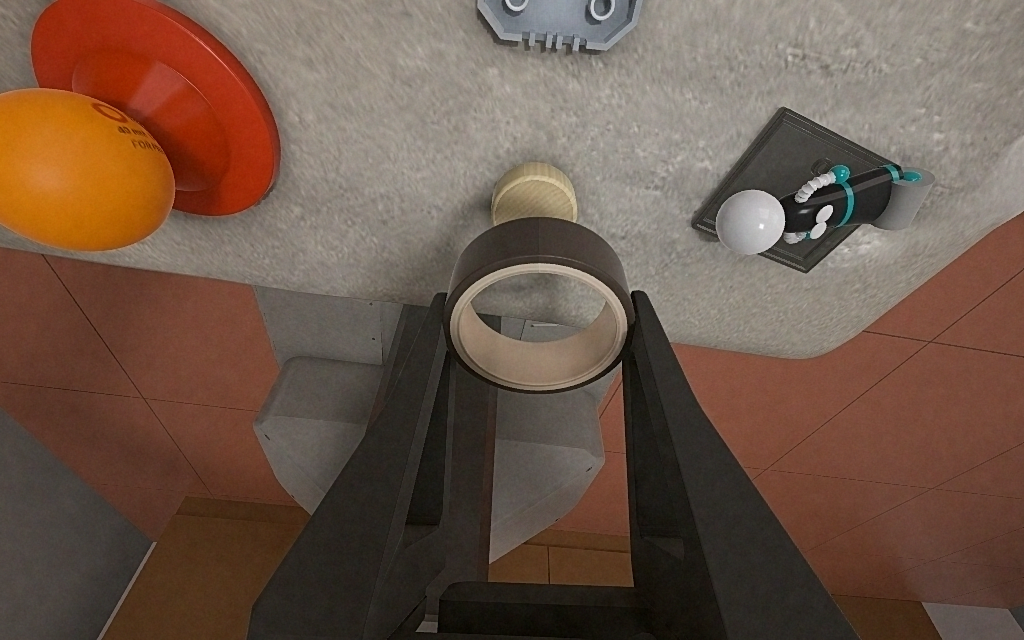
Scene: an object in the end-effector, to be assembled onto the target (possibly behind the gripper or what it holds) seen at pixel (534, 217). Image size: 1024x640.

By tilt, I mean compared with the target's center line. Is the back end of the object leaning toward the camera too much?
Yes
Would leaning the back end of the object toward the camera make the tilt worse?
Yes
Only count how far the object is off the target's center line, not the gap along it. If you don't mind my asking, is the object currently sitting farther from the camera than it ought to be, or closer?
closer
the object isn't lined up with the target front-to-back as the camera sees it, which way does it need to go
back, away from the camera
